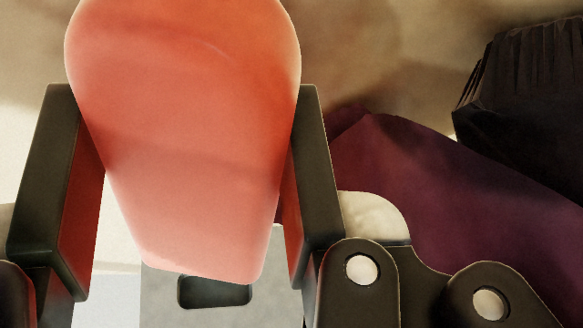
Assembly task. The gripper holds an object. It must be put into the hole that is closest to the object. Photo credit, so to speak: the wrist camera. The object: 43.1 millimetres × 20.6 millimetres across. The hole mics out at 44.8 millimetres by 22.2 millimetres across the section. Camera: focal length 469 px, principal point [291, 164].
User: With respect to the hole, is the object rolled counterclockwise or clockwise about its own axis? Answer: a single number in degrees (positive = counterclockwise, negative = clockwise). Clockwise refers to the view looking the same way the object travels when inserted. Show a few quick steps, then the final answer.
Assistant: Across its leading end, its midline runs from [144, 236] to [264, 259]
Matched to the hole, that would run from [142, 251] to [264, 245]
So it's rolled about 14° clockwise
Answer: -14

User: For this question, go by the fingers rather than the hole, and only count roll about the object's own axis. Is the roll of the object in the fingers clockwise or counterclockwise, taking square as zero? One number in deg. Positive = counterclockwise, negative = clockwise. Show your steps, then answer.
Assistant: Across its leading end, its midline runs from [144, 236] to [264, 259]
Square in the fingers, that would run from [142, 251] to [264, 245]
So it's rolled about 14° clockwise
Answer: -14

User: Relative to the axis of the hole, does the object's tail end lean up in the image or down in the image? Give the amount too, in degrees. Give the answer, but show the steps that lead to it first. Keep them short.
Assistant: Leading end at [204, 248]
50 mm back along its center line: [199, 187]
If it were straight, that would be at [202, 215]
The difference has a component of 29.0 px up in the image
At about 3.71 px/mm, that's 29.0 / 3.71 = 7.8 mm
Its tail end leans asin(7.8 / 50) = 9° that way, so its leading end points down in the image
Answer: up, 9°

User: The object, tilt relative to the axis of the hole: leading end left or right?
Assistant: right

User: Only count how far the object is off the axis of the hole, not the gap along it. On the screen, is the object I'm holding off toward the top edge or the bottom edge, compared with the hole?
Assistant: top

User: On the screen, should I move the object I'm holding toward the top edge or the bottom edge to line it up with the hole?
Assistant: bottom
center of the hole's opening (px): [215, 288]
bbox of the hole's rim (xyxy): [176, 268, 252, 309]
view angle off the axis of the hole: 5°
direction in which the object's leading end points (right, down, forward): [-0.13, 0.48, 0.87]

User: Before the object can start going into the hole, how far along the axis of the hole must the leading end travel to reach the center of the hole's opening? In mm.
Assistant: Can't tell exactly from nearly end-on: roughly 104 to 134 mm. A look from the side would help.
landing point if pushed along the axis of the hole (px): [206, 283]
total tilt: 9°
